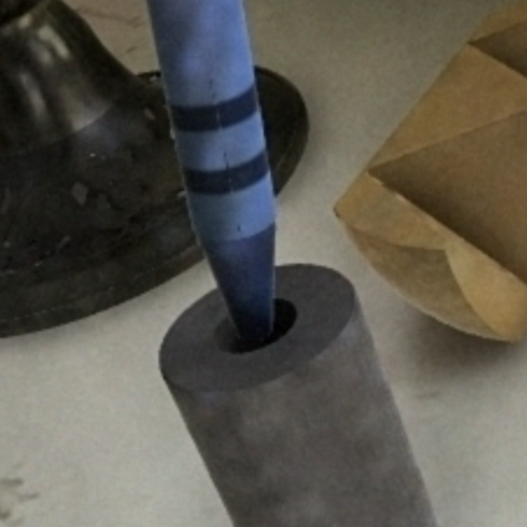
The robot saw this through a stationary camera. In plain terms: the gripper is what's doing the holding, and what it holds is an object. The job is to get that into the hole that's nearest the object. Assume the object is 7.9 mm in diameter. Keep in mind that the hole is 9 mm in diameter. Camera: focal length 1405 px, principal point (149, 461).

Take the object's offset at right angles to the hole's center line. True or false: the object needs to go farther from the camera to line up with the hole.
True
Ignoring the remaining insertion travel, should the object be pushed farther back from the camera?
Yes.
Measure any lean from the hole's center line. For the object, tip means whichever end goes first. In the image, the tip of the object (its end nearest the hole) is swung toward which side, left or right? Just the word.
left
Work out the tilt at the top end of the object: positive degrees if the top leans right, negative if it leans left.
+10°
